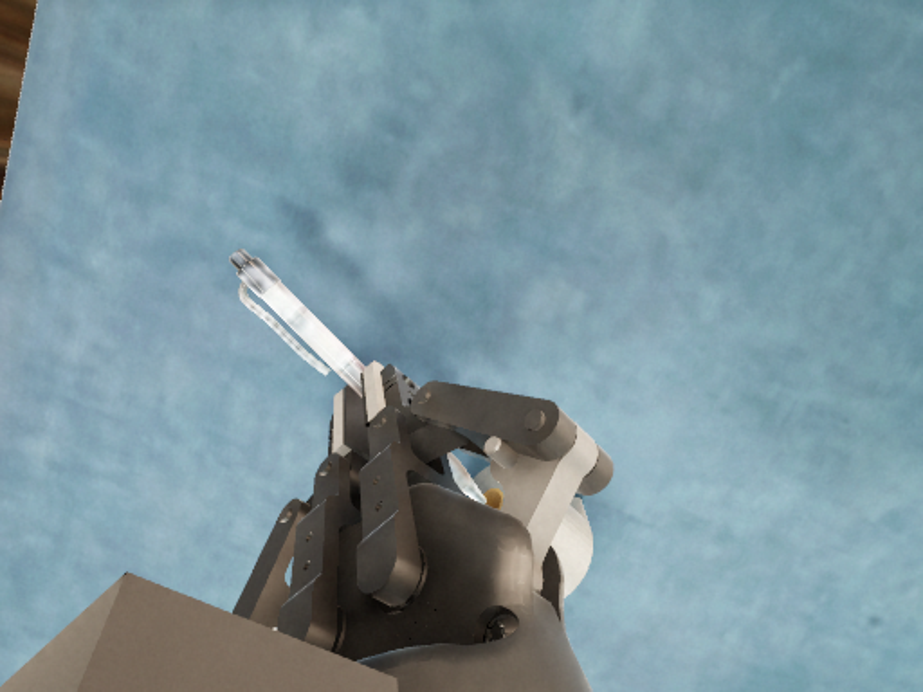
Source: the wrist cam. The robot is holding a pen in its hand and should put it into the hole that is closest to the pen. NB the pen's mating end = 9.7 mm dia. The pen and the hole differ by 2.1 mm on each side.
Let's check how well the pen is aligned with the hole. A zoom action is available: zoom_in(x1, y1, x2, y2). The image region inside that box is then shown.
zoom_in(370, 410, 560, 600)
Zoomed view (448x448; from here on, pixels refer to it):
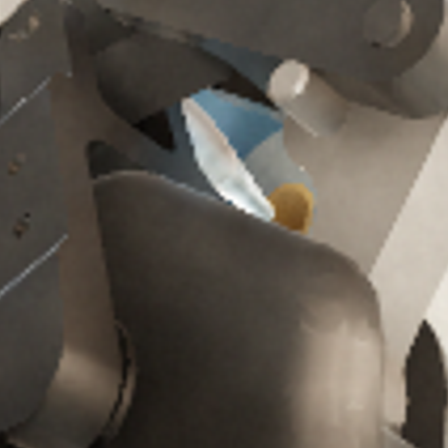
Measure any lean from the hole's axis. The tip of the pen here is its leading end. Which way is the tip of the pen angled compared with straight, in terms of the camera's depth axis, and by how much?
Toward the camera, 11°
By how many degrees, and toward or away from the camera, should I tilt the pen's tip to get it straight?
11 degrees, away from the camera.
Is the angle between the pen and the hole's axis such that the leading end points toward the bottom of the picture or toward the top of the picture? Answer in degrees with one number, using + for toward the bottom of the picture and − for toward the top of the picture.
6
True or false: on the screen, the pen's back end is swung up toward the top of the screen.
True
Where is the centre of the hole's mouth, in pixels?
(278, 223)
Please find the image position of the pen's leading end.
(269, 217)
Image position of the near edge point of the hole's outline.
(297, 238)
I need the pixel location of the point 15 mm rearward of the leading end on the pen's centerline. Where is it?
(214, 162)
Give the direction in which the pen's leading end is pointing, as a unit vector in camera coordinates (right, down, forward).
[0.67, 0.72, 0.18]
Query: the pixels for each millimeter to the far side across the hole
3.3
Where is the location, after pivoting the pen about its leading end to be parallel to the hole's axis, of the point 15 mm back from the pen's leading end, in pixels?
(214, 173)
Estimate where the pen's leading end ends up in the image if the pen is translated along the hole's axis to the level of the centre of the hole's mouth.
(277, 224)
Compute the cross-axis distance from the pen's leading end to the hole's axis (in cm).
0.0 cm
